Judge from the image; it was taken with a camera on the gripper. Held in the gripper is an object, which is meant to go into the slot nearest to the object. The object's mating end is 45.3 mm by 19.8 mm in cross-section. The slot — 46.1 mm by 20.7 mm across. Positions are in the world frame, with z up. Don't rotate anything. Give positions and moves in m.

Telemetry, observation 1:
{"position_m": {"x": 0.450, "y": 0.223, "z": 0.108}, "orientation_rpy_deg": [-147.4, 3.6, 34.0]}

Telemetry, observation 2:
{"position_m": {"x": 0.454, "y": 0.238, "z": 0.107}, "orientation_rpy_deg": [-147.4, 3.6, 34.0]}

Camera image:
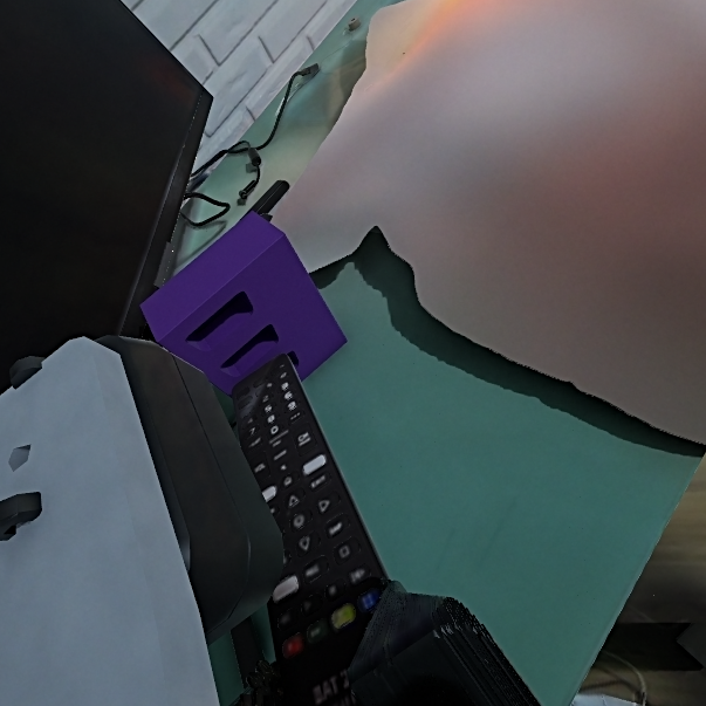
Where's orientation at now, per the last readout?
[-147.4, 3.6, 34.0]
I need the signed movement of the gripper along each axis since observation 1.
{"x": 0.004, "y": 0.015, "z": -0.001}
